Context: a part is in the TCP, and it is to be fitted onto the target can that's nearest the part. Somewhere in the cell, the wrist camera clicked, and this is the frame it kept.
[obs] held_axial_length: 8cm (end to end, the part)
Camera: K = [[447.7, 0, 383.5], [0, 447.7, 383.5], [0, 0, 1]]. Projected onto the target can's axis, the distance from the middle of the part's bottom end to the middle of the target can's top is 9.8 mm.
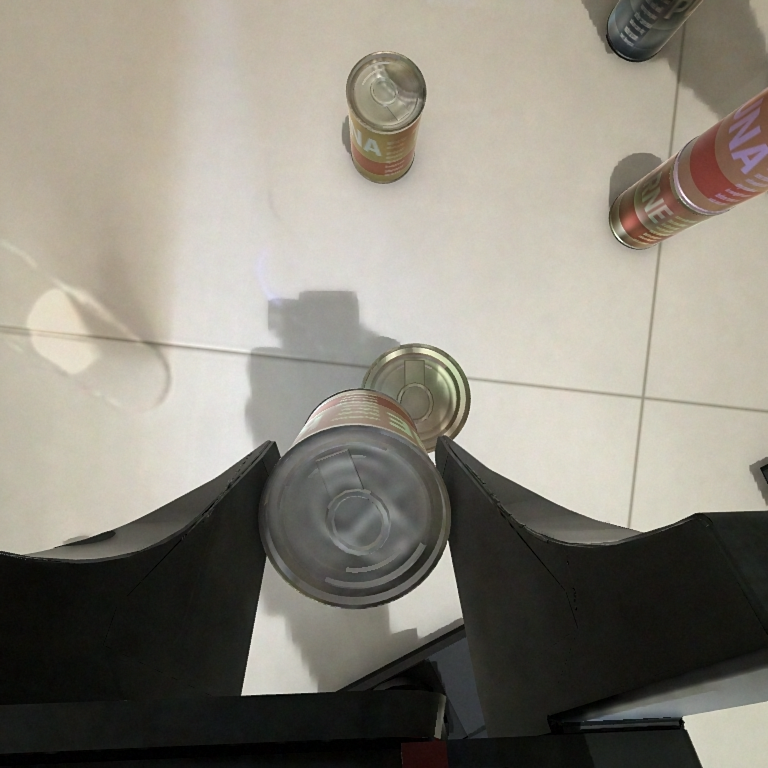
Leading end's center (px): [360, 446]
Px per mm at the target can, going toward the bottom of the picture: 2.1
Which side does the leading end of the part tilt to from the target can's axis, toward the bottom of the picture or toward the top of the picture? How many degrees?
Up, 6 degrees
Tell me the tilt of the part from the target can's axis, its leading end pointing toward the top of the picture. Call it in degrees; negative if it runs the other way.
6
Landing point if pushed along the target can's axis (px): [360, 443]
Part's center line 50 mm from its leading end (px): [356, 482]
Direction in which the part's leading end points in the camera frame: [-0.03, -0.12, 0.99]
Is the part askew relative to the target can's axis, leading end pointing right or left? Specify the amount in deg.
0 degrees
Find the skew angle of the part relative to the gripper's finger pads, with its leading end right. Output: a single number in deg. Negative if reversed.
0
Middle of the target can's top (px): [415, 399]
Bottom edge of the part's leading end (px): [360, 502]
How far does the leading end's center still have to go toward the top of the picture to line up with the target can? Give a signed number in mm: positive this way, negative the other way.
21
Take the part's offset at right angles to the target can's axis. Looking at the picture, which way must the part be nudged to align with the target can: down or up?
Up
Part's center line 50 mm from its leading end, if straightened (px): [358, 467]
